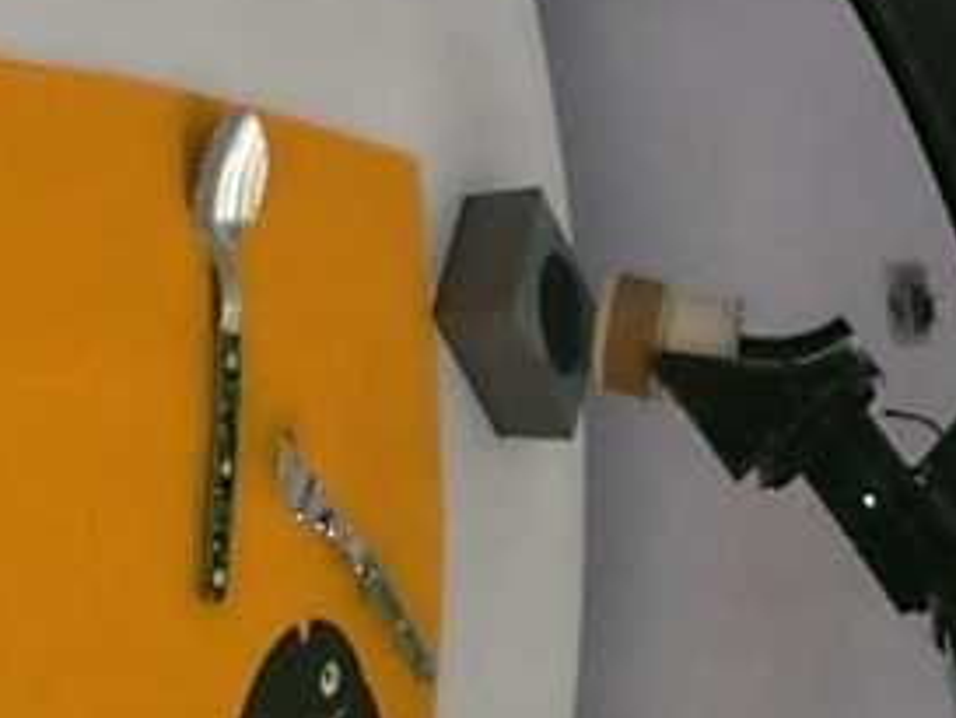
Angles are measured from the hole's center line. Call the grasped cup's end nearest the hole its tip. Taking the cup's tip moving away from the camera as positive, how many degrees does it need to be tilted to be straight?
12°
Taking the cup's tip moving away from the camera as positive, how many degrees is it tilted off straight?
-12°
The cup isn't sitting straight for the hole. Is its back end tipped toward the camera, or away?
Away
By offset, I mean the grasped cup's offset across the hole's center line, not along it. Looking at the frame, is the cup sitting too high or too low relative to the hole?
Too low
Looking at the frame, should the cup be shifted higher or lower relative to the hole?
Higher
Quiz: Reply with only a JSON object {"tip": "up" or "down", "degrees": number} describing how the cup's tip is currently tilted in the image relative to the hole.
{"tip": "up", "degrees": 15}
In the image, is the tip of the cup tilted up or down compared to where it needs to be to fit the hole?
up
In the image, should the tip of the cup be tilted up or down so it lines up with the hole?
down
